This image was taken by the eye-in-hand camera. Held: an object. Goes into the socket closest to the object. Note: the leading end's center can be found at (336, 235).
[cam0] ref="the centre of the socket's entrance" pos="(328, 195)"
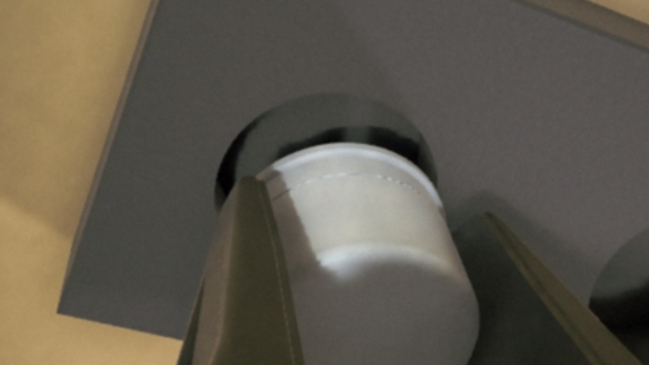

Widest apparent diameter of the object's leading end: 221 px
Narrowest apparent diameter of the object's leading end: 174 px
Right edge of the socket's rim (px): (436, 170)
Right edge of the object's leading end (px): (443, 210)
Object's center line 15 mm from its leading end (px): (351, 303)
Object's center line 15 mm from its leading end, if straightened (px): (350, 295)
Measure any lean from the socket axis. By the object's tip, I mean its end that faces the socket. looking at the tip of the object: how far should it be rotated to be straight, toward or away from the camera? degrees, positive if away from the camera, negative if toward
+5°
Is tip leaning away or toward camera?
toward
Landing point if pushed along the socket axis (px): (331, 214)
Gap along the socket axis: 6.1 mm
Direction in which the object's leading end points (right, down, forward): [-0.19, -0.54, 0.82]
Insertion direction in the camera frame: [-0.18, -0.47, 0.87]
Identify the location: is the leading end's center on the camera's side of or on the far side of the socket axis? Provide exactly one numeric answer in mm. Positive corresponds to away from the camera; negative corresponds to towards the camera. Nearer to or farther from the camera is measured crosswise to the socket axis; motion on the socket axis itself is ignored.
3.4
